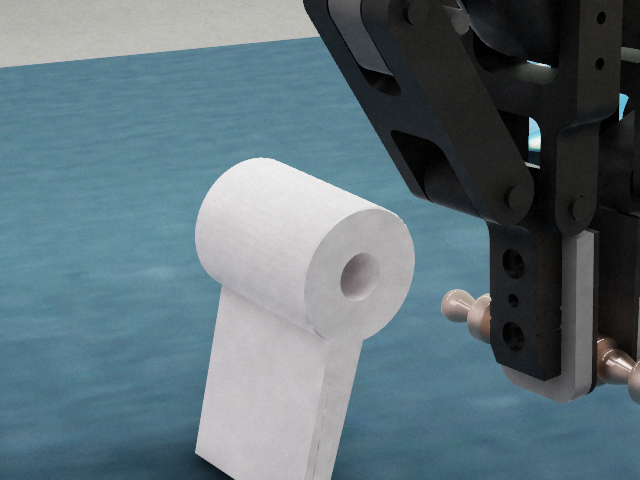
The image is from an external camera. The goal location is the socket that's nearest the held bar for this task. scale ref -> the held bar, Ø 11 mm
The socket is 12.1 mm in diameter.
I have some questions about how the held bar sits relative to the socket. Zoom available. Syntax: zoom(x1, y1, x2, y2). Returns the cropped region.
zoom(260, 130, 510, 380)
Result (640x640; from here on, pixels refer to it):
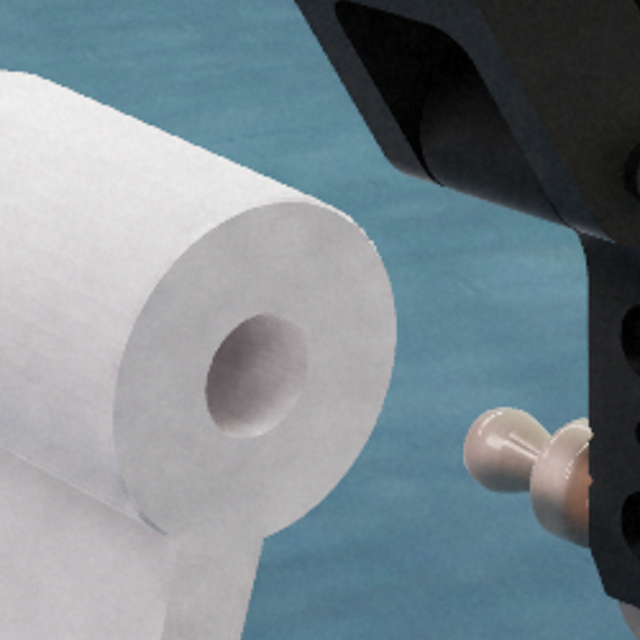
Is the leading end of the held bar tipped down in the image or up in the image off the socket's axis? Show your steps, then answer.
Leading end at [484, 442]
10 mm back along its center line: [561, 472]
If it were straight, that would be at [558, 478]
The difference has a component of 6.4 px up in the image
At about 11.3 px/mm, that's 6.4 / 11.3 = 0.6 mm
Its rear end leans asin(0.6 / 10) = 3° that way, so its leading end points down in the image
=> Down
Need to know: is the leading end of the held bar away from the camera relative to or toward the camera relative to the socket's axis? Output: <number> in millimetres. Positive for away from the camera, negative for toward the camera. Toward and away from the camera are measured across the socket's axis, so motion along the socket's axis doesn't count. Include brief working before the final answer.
Leading end at [484, 442], socket at [257, 375]
Gap along the axis ≈ 22.2 mm
Pushed straight in, it lands at [327, 366]
Its miss has a component of 59.1 px away from the camera
Scale that way ≈ 7.69 px/mm
Offset = 59.1 / 7.69 = 7.7 mm
=> 7.7
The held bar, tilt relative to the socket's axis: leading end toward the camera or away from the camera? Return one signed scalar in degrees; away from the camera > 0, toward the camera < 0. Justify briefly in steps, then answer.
If it were straight, the held bar would be seen about 47° from end-on
It's seen about 47° from end-on
Its rear end leans 47 - 47 = 0°
=> 0
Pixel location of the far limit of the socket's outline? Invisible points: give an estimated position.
[299, 396]
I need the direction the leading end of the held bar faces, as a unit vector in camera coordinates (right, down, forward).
[-0.63, -0.24, 0.73]
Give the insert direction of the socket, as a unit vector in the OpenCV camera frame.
[-0.61, -0.29, 0.74]
